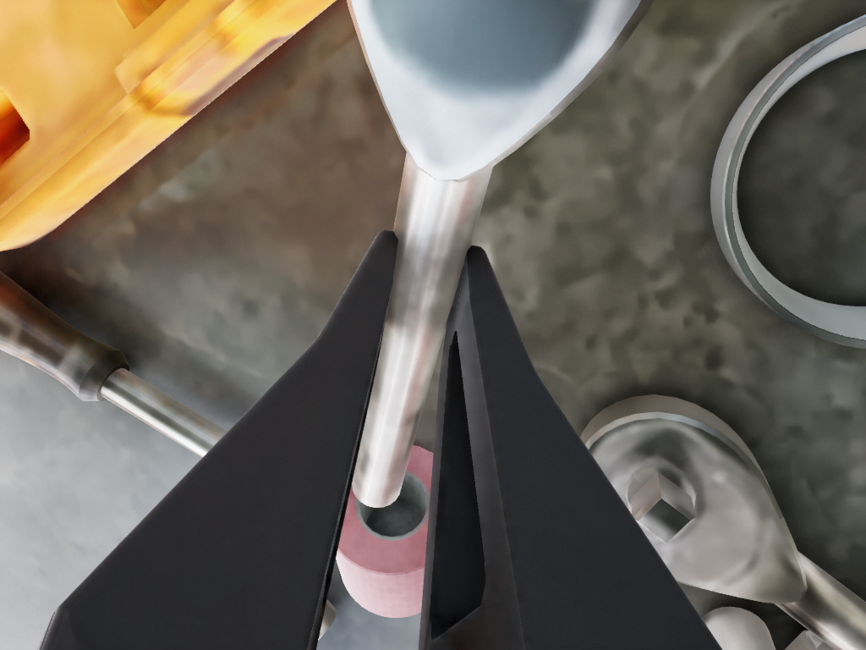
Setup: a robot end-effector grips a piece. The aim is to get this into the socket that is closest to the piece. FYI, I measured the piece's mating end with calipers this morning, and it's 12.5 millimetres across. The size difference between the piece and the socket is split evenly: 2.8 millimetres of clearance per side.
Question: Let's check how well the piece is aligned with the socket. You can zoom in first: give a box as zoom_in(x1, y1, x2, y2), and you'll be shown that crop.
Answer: zoom_in(320, 390, 500, 570)
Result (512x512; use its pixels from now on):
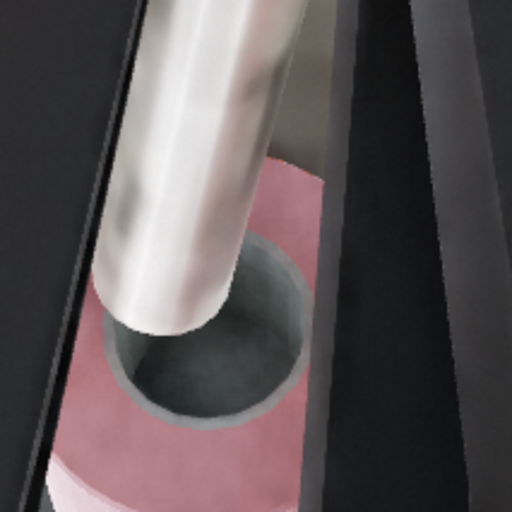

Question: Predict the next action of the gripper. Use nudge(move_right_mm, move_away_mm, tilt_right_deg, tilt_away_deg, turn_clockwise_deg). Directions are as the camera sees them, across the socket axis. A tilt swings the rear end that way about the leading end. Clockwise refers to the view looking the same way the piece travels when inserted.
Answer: nudge(4.1, -1.0, -11, -5, 0)

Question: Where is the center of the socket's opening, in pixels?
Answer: (209, 323)

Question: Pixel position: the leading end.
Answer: (159, 281)

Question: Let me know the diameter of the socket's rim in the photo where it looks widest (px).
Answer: 193 px

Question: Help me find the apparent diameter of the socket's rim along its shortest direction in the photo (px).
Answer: 181 px

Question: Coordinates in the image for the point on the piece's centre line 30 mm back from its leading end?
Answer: (205, 79)

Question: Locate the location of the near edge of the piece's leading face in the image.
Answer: (167, 344)

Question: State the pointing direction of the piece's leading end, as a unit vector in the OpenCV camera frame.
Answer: [-0.18, 0.71, 0.68]

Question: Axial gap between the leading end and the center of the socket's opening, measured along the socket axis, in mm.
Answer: 8.5 mm

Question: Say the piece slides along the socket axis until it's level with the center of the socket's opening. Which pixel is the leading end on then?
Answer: (165, 320)

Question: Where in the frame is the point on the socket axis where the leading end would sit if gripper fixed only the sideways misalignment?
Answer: (205, 284)
